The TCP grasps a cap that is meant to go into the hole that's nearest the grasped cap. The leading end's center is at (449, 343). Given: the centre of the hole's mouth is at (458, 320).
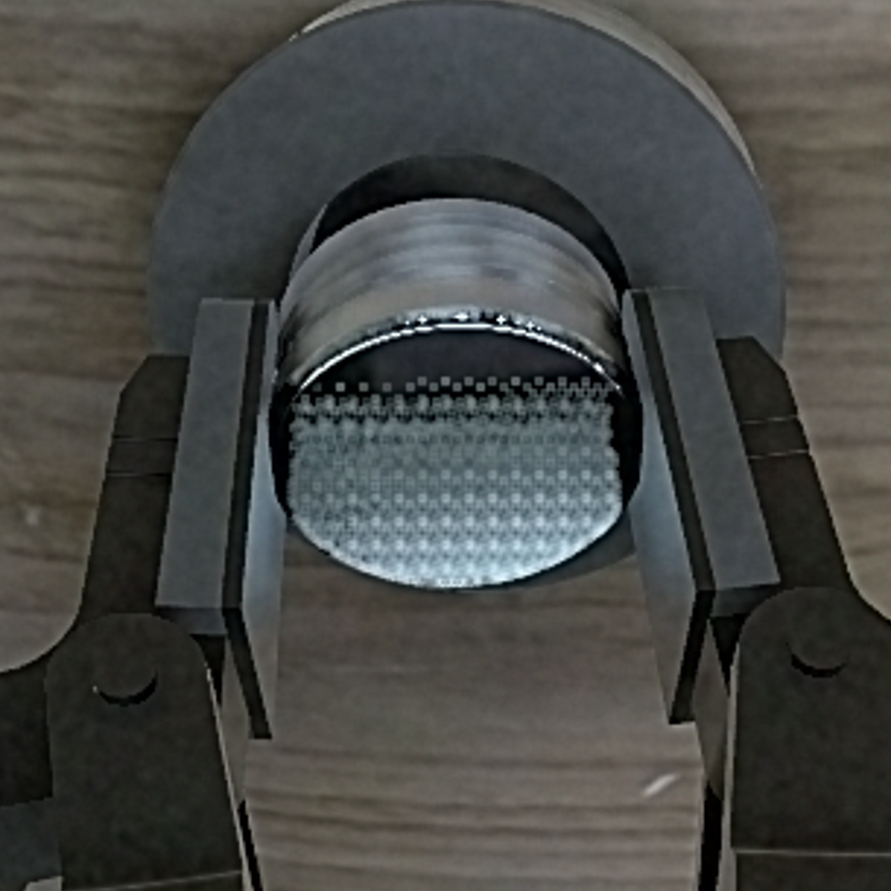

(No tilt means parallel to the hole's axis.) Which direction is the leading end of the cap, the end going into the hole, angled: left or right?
left
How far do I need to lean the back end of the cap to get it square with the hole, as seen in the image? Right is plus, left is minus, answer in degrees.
-13°
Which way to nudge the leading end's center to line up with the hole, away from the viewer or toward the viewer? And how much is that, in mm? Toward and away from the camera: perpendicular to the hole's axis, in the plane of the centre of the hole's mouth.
0 mm
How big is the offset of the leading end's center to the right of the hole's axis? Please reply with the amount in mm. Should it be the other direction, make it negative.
0
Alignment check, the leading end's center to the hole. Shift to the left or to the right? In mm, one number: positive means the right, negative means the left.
0
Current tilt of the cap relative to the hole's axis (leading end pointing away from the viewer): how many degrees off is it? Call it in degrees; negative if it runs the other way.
-13
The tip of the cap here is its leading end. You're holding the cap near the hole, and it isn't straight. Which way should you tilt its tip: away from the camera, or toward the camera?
away
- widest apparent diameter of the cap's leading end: 345 px
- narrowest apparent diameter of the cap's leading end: 268 px
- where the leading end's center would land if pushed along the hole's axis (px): (456, 322)
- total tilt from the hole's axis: 18 degrees
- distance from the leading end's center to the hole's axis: 0 mm
